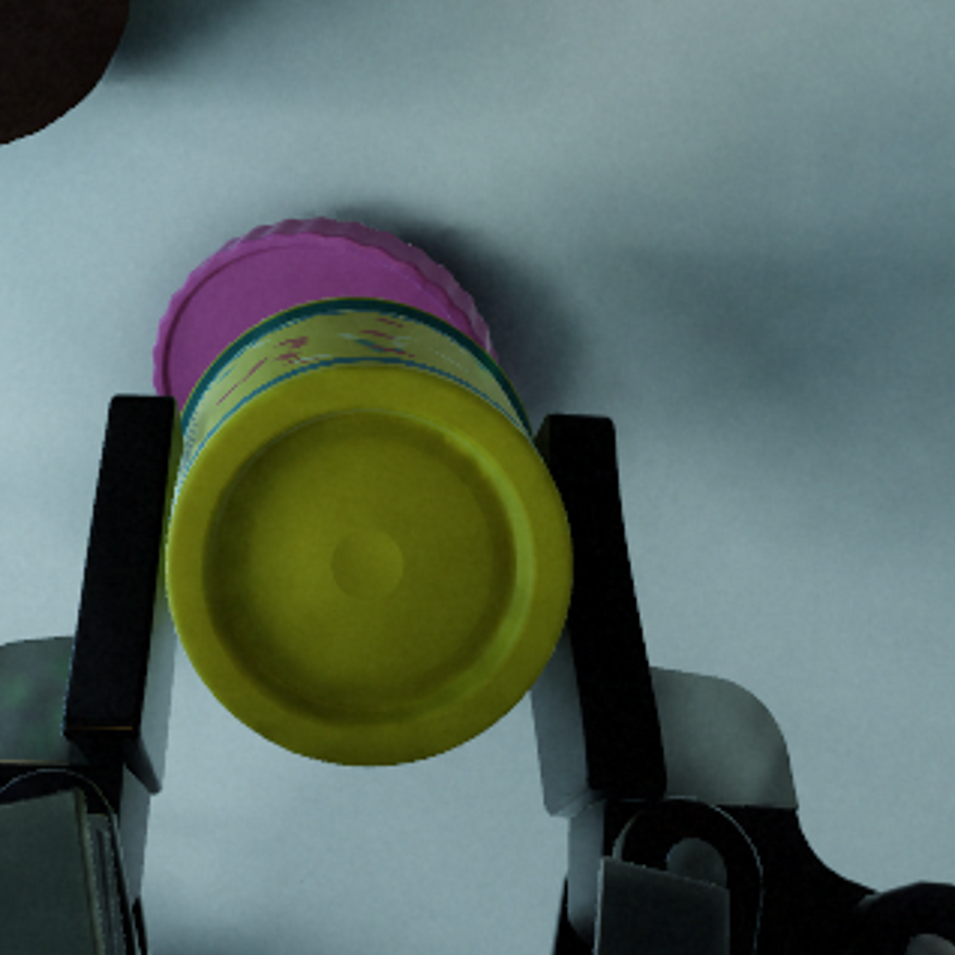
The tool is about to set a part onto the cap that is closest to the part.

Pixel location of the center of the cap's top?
[318, 391]
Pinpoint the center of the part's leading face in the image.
[351, 473]
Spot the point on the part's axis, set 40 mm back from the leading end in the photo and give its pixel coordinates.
[365, 548]
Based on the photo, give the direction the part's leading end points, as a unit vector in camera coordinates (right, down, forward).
[0.05, 0.00, 1.00]
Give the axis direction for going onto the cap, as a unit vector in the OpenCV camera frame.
[0.29, -0.39, 0.88]
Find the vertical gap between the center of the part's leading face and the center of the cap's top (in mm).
22.4 mm
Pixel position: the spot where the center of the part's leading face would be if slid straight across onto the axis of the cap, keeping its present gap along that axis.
[278, 473]
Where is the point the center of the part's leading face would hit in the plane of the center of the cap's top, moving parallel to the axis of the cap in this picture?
[383, 390]
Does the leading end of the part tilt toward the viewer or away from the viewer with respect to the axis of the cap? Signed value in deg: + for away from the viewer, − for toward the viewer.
27
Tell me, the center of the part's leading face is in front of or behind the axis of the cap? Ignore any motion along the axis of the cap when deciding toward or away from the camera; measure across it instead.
in front
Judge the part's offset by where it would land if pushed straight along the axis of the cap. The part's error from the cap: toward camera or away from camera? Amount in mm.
Toward camera, 5.0 mm.
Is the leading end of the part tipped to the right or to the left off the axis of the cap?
left
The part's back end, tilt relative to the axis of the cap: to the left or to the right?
right
